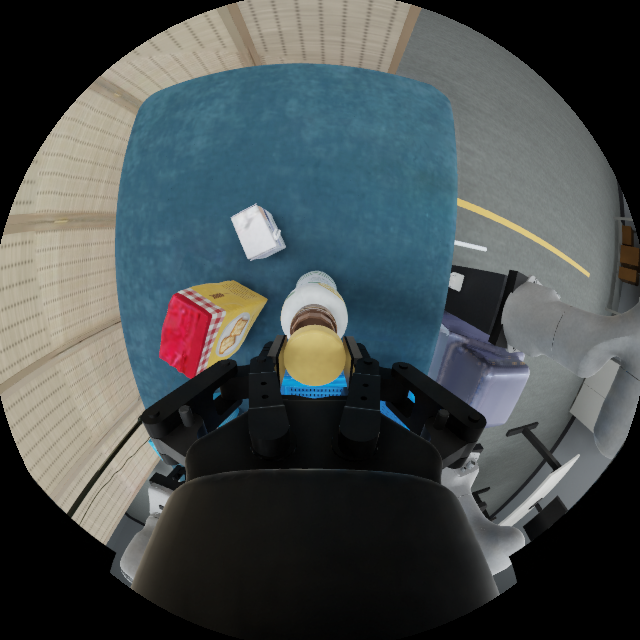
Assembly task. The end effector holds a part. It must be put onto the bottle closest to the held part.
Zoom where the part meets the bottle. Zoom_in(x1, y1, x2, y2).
zoom_in(260, 300, 360, 400)
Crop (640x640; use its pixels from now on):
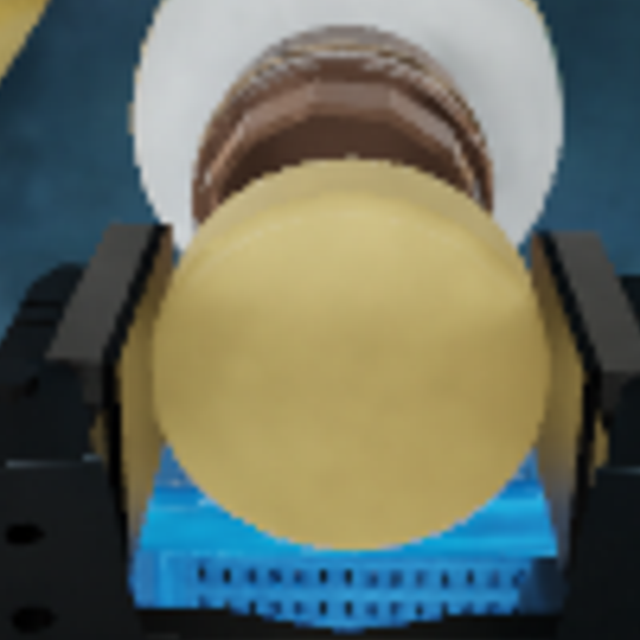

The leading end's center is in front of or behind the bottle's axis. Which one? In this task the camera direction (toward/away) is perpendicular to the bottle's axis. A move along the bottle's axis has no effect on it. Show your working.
Leading end at (351, 331), bottle at (340, 240)
Gap along the axis ≈ 18.8 mm
Pushed straight on, it lands at (353, 265)
Its miss has a component of 23.8 px away from the viewer
Scale that way ≈ 7.73 px/mm
Offset = 23.8 / 7.73 = 3.1 mm
So: behind

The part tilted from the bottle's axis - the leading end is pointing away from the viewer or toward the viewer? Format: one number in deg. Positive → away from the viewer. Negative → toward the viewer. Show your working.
If it were straight, the part would be seen about 25° from end-on
It's seen about 25° from end-on
Its rear end leans 25 - 25 = 0°
So: 0

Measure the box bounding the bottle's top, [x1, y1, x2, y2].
[197, 102, 483, 368]

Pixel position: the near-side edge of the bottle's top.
(346, 102)

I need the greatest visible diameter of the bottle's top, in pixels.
287 px

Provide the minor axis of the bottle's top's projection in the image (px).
265 px

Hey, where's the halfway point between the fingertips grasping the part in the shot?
(350, 329)

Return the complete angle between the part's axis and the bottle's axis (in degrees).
0°
